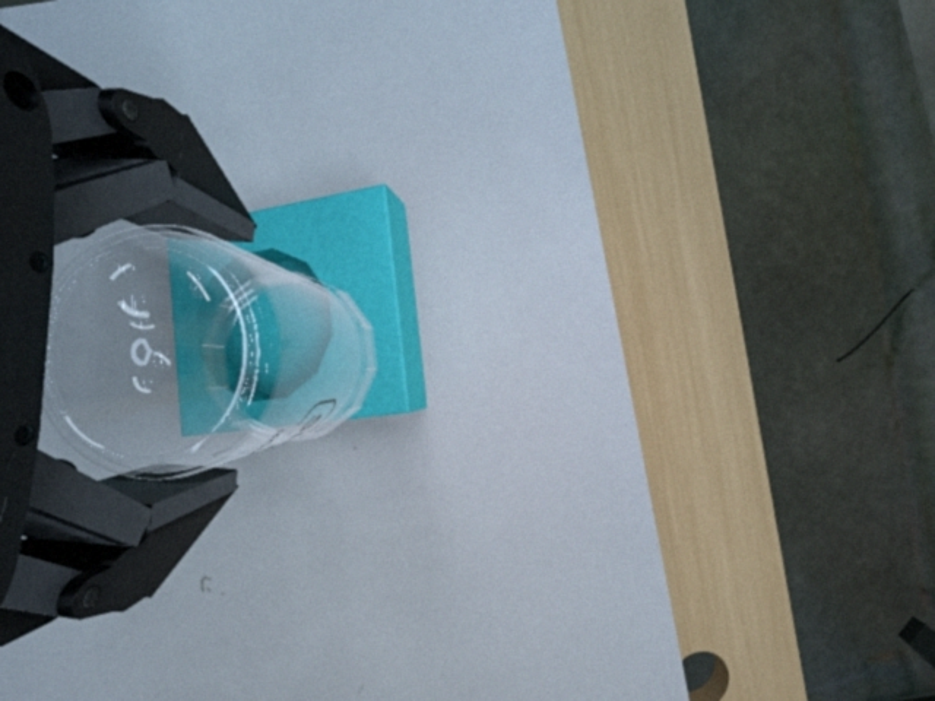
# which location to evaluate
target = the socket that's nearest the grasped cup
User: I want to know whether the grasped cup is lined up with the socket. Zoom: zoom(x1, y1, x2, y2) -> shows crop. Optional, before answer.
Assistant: zoom(0, 70, 580, 650)
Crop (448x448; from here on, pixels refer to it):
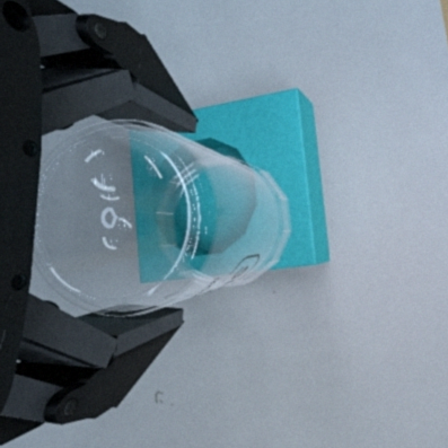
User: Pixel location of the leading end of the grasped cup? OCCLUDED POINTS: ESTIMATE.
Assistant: [231, 222]
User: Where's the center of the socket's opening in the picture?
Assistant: [202, 196]
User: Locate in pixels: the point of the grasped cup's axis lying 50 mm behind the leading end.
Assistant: [186, 220]
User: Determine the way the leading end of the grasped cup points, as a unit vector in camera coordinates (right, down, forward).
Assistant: [0.07, 0.04, 1.00]
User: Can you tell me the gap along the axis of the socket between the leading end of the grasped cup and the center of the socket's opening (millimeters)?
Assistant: 6 mm
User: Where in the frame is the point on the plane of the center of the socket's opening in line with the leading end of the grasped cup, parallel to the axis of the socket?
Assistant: [236, 222]
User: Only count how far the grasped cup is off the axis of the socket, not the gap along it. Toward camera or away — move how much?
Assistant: 26 mm away from the camera.
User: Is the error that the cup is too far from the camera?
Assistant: No
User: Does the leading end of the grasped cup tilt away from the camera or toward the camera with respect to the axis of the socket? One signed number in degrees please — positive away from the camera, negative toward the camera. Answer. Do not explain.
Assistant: 8
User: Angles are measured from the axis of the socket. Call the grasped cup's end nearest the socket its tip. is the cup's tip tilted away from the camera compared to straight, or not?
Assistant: yes
